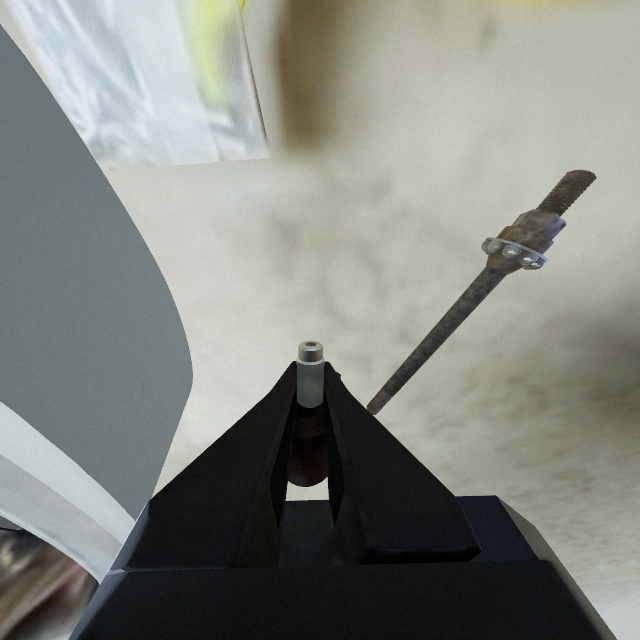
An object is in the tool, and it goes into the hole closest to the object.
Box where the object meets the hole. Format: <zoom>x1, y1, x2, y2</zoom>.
<zoom>250, 330, 370, 450</zoom>
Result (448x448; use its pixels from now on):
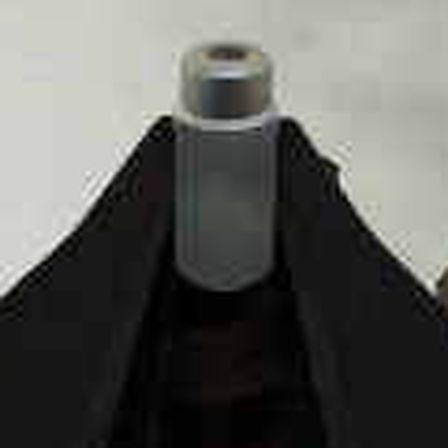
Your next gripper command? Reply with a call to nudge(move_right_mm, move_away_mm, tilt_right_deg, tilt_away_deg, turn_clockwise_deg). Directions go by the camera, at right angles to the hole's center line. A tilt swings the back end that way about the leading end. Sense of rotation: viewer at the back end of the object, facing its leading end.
nudge(-1.7, 0.4, 0, -13, 0)
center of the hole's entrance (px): (213, 276)
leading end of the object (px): (224, 266)
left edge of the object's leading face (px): (177, 267)
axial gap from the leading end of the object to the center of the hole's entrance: 2 mm
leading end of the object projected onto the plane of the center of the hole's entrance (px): (224, 278)
